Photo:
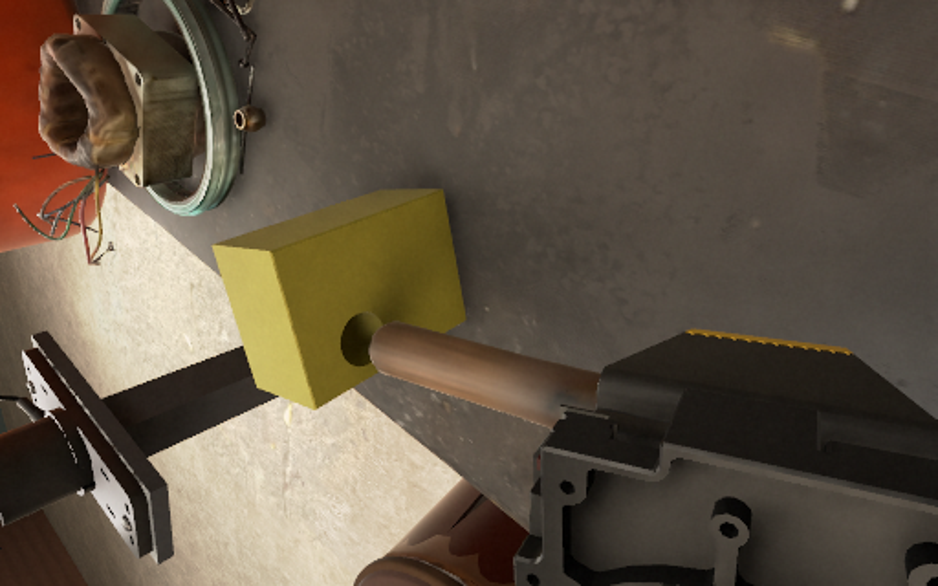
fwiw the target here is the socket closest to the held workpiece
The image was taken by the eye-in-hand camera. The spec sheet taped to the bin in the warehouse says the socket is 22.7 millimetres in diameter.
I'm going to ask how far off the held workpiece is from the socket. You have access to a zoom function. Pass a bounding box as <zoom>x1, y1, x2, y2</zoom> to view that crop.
<zoom>290, 160, 570, 440</zoom>
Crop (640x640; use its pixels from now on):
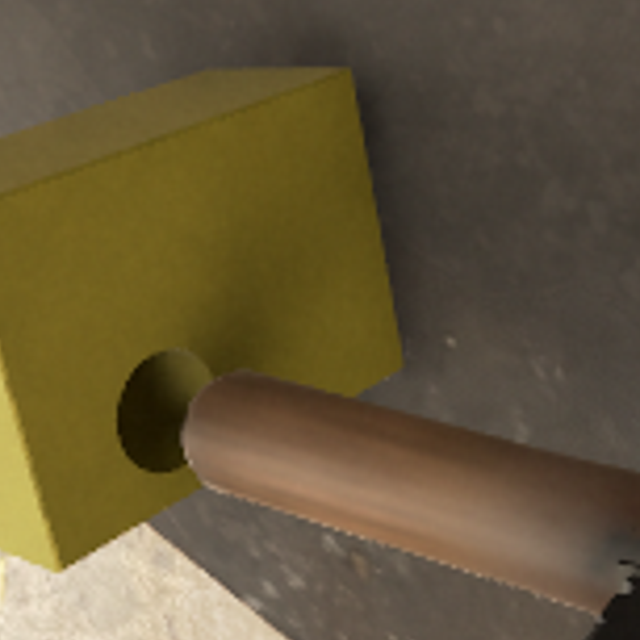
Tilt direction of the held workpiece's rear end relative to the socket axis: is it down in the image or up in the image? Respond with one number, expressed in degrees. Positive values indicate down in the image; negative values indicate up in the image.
2
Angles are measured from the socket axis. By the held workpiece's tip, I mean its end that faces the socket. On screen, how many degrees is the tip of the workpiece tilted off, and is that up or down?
2°, up
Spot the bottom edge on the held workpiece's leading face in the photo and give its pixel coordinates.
(201, 474)
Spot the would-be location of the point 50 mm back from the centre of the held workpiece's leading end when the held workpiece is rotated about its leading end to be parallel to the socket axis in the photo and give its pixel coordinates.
(425, 475)
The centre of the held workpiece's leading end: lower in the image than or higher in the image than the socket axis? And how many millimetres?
0 mm
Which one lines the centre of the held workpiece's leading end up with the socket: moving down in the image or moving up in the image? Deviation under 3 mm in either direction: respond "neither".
neither
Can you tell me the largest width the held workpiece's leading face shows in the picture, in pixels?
103 px
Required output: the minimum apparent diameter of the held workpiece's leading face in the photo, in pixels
70 px
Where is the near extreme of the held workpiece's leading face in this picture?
(179, 416)
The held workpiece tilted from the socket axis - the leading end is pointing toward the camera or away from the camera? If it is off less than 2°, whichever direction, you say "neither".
Toward
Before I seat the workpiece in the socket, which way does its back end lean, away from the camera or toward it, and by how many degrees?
Away from the camera, by 5 degrees.
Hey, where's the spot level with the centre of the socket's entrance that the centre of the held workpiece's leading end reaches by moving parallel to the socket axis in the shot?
(190, 418)
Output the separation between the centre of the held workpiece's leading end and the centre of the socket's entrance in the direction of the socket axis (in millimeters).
7 mm
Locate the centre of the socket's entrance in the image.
(168, 411)
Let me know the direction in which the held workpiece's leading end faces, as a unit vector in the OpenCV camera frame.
[-0.79, -0.16, 0.60]
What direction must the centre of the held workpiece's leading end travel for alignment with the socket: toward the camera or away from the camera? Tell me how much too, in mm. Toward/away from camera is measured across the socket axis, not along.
Toward, 5 mm
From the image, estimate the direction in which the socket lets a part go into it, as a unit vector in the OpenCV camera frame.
[-0.75, -0.10, 0.66]
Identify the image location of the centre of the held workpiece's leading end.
(215, 424)
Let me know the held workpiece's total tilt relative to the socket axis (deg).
5°
